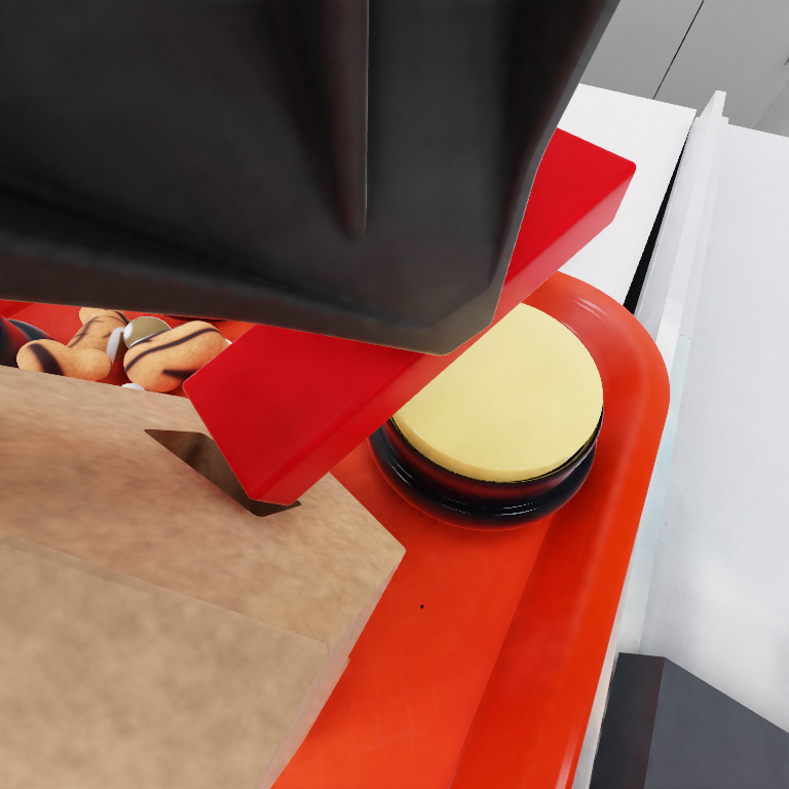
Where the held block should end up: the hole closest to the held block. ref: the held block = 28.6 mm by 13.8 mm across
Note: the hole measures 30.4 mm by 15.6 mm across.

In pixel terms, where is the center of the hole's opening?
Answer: [225, 468]

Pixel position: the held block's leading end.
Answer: [233, 447]

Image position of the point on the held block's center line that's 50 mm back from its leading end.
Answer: [429, 282]

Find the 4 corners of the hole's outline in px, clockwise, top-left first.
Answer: [140, 428], [202, 432], [303, 504], [258, 518]

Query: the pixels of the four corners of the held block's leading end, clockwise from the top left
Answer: [176, 383], [222, 407], [289, 509], [248, 503]

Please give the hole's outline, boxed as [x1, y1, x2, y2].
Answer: [140, 428, 303, 518]

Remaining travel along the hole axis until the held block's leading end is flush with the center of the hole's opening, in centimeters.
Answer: 0.5 cm

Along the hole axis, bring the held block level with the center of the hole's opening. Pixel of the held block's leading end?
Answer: [219, 472]

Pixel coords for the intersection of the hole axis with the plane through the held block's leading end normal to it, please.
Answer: [239, 444]

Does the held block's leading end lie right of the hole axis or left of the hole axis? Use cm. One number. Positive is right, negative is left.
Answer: -0.1

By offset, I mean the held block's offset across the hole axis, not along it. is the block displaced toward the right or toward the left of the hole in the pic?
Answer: toward the left

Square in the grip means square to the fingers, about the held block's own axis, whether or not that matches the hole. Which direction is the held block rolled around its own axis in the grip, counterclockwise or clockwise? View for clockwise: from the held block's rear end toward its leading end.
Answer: Counterclockwise

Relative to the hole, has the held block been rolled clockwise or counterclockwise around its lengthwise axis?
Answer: Clockwise

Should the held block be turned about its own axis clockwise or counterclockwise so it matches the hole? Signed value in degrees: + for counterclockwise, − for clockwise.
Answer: 6

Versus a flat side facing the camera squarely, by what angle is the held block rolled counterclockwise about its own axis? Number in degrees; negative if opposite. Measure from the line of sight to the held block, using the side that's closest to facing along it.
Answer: -34

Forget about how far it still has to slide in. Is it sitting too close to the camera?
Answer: Yes

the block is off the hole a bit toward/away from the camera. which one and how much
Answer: toward, 3 mm
